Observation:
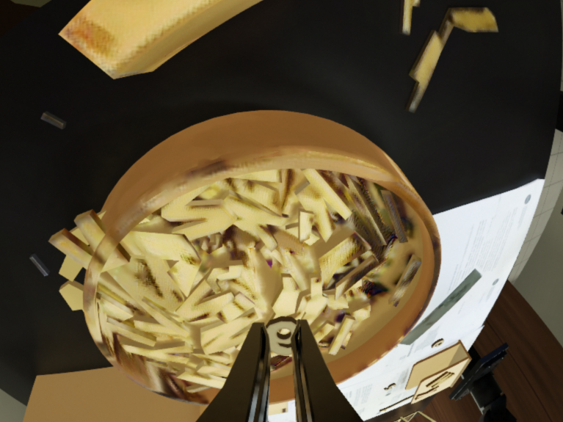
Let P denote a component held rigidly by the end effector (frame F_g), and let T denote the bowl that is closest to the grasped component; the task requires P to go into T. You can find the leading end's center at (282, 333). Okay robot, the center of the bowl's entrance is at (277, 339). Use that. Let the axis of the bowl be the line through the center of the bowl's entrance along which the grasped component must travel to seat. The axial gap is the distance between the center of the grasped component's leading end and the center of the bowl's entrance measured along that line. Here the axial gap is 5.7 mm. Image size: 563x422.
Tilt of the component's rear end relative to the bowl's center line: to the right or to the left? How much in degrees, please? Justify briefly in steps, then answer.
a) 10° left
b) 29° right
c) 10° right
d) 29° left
Leading end at (282, 333)
10 mm back along its center line: (282, 352)
If it were straight, that would be at (288, 356)
The difference has a component of 5.1 px to the left
At about 2.92 px/mm, that's 5.1 / 2.92 = 1.7 mm
Its rear end leans asin(1.7 / 10) = 10° that way, so its leading end points to the right
So: a
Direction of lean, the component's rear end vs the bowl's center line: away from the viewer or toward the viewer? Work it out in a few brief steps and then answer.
Leading end at (282, 333)
10 mm back along its center line: (282, 352)
If it were straight, that would be at (288, 356)
The difference has a component of 3.9 px toward the viewer
At about 1.4 px/mm, that's 3.9 / 1.4 = 2.8 mm
Its rear end leans asin(2.8 / 10) = 16° that way, so its leading end points away from the viewer
So: toward
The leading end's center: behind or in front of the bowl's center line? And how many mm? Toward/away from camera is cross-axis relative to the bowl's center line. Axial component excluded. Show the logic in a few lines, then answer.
Leading end at (282, 333), bowl at (277, 339)
Gap along the axis ≈ 5.7 mm
Pushed straight in, it lands at (279, 322)
Its miss has a component of 16.4 px toward the viewer
Scale that way ≈ 1.4 px/mm
Offset = 16.4 / 1.4 = 11.7 mm
So: in front, 11.7 mm
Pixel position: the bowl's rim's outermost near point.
(235, 175)
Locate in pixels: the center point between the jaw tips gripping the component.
(282, 336)
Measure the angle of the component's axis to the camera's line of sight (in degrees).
41°
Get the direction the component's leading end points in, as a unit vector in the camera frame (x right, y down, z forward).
[0.04, -0.38, 0.93]
